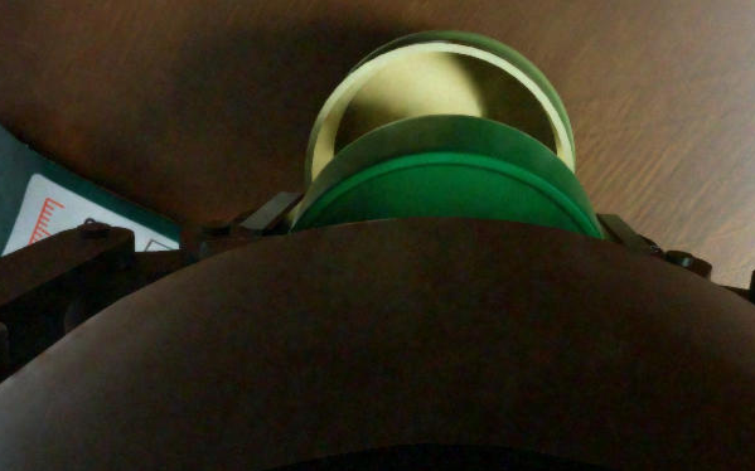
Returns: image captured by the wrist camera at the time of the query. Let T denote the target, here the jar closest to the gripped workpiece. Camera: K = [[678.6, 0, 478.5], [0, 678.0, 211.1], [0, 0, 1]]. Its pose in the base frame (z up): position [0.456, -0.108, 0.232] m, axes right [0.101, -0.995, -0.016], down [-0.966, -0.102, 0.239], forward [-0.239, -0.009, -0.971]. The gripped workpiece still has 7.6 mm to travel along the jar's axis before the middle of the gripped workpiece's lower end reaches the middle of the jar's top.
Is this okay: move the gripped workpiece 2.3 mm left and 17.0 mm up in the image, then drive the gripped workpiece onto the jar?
No. Swing the gripped workpiece's rear end 2° left and 9° up in the image, pivoting on its leading end. Then make that move, and push it straight on.
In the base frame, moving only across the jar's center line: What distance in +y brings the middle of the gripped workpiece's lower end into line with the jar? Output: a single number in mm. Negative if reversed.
4.0
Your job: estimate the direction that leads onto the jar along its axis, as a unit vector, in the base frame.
[0.00, 0.00, -1.00]
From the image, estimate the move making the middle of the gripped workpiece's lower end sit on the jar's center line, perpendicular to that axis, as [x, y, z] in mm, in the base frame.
[16.7, 4.0, 0.0]
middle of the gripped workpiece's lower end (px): [447, 263]
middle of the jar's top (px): [438, 181]
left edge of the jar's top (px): [303, 181]
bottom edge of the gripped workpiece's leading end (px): [449, 389]
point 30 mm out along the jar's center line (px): [427, 213]
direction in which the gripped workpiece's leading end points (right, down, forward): [-0.03, -0.39, 0.92]
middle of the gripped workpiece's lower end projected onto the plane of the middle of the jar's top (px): [449, 253]
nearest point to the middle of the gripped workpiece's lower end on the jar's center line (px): [436, 188]
